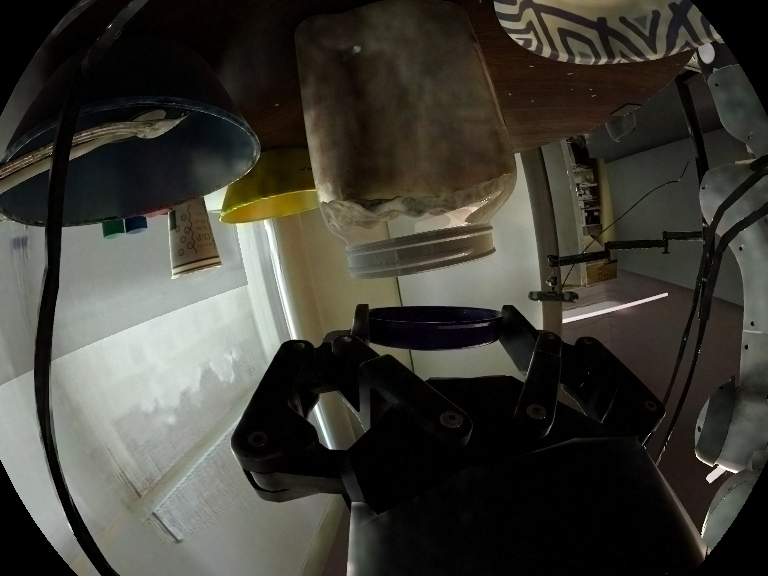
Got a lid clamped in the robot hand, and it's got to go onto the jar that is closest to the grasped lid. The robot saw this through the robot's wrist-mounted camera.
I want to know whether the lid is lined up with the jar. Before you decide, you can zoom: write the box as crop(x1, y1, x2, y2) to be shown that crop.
crop(270, 150, 560, 440)
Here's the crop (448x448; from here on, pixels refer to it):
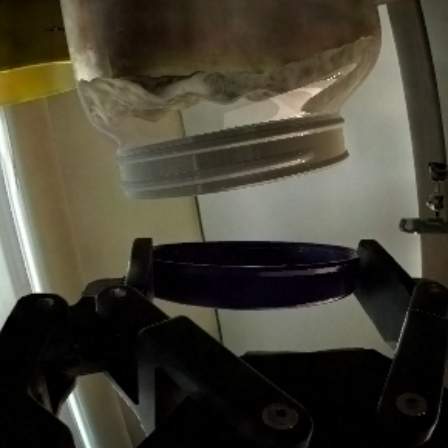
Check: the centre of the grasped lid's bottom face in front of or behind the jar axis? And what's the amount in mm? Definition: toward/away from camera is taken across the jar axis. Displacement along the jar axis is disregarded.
Hard to tell from this view: somewhere between 6.0 mm in front and 15.0 mm behind. I'd look again from closer, or from another side.
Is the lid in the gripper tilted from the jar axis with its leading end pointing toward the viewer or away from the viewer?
away
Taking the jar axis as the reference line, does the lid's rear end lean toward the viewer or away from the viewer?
toward
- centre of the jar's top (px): (235, 175)
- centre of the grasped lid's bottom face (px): (247, 250)
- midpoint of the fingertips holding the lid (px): (254, 251)
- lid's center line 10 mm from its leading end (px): (247, 274)
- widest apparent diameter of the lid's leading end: 231 px
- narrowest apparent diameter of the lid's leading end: 26 px
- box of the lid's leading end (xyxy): [132, 240, 363, 266]
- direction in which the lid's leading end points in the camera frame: [0.00, -1.00, -0.02]
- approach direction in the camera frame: [-0.18, -0.97, -0.18]
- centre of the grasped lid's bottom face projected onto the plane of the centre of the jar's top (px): (235, 173)
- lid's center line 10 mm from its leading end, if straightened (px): (251, 273)
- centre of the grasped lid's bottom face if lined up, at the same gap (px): (247, 253)
